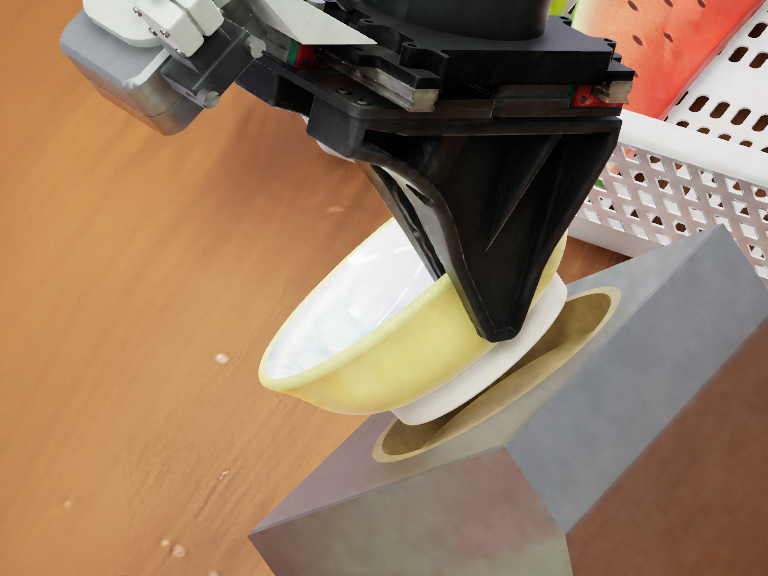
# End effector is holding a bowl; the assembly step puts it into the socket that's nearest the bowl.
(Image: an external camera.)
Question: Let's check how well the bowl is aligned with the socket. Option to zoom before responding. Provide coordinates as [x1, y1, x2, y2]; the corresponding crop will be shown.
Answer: [280, 126, 730, 576]
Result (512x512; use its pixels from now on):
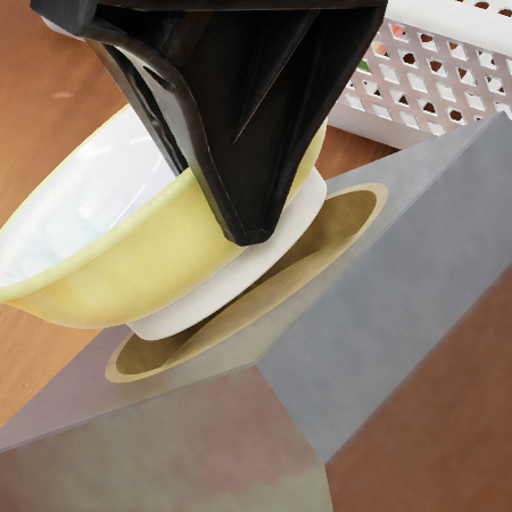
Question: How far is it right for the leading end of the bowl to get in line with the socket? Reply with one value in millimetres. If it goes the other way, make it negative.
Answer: -0.5
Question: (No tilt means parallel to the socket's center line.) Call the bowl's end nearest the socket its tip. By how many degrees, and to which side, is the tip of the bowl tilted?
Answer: 5.5° to the right
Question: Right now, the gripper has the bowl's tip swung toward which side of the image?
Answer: Right
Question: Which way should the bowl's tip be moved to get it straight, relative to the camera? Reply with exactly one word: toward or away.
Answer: toward
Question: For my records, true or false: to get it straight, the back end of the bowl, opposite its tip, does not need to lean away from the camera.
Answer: False
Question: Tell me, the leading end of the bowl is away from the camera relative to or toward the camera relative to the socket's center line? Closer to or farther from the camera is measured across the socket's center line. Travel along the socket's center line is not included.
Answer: toward
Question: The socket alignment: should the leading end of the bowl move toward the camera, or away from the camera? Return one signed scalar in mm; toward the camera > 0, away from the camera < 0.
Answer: -4.3
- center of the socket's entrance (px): (245, 281)
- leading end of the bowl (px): (232, 260)
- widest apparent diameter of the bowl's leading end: 241 px
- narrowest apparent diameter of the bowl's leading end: 60 px
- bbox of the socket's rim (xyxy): [115, 190, 376, 374]
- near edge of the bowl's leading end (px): (251, 285)
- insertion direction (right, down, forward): [0.56, 0.81, 0.17]
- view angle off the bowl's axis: 75.5°
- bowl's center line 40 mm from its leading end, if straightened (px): (154, 144)
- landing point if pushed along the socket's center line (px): (248, 283)
